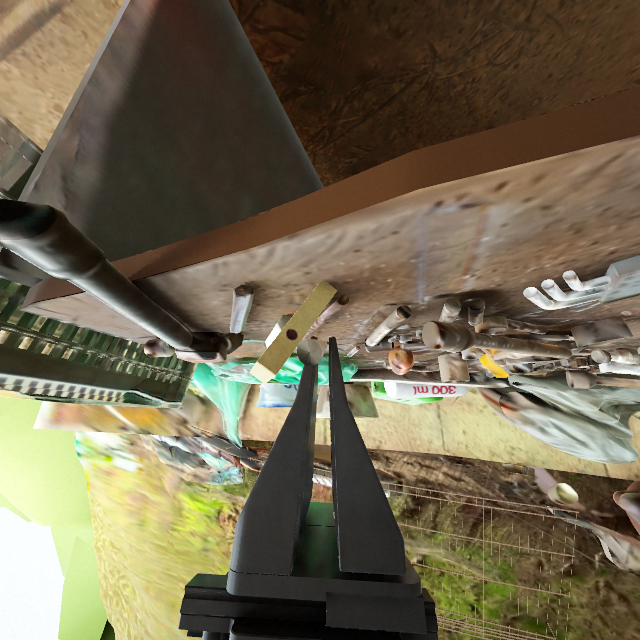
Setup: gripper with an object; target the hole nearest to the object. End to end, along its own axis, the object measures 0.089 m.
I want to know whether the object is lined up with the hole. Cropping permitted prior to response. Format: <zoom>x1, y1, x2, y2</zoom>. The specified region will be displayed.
<zoom>260, 290, 360, 390</zoom>
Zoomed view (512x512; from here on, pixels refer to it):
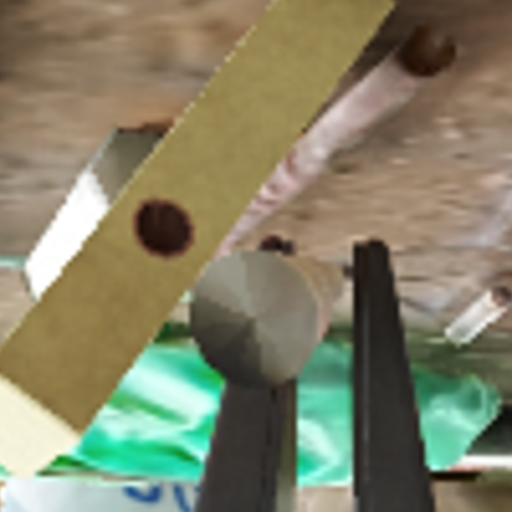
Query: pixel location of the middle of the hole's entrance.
[163, 227]
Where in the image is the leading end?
[320, 283]
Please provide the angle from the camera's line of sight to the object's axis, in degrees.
2°
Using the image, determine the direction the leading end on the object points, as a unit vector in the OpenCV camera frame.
[0.04, 0.09, 1.00]
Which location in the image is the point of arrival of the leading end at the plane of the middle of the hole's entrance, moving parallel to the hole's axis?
[286, 306]
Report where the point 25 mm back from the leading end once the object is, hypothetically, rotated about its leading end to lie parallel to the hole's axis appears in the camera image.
[416, 218]
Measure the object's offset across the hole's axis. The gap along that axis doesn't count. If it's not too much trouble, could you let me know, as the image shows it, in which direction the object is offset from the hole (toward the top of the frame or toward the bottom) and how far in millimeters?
Toward the bottom of the frame, 8.2 mm
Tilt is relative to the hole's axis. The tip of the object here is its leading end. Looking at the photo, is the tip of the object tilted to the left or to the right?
To the right.
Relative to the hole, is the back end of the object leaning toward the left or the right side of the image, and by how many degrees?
Toward the left side, 22 degrees
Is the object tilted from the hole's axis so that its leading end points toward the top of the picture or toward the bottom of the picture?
up
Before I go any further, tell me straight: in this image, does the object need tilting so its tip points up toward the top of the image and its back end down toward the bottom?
No
